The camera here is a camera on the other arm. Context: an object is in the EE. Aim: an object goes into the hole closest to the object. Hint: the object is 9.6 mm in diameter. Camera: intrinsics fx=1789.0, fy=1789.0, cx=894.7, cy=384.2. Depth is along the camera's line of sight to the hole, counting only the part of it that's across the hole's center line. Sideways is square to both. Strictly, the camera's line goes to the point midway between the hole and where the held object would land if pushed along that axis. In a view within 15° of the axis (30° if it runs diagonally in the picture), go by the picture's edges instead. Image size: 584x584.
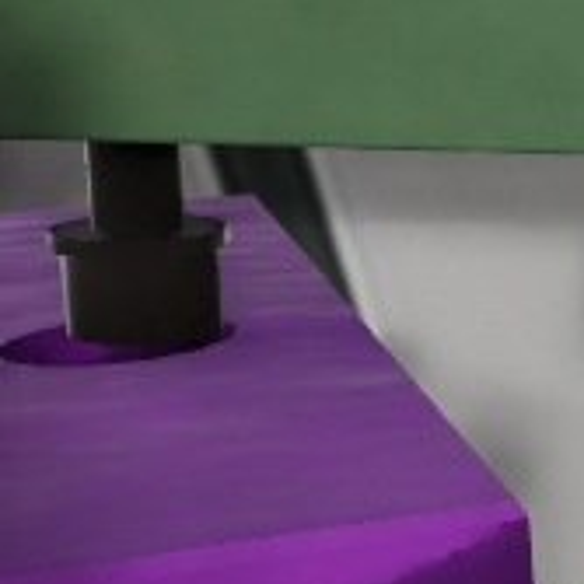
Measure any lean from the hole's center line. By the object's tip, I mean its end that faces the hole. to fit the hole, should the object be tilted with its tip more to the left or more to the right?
right
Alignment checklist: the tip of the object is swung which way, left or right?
left
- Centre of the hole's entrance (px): (119, 339)
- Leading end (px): (146, 329)
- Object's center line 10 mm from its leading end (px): (133, 157)
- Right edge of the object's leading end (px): (223, 324)
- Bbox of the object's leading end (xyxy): [69, 313, 222, 345]
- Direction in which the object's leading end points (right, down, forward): [-0.03, 0.97, 0.25]
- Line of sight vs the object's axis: 77.4°
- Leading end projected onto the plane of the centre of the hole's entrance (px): (147, 337)
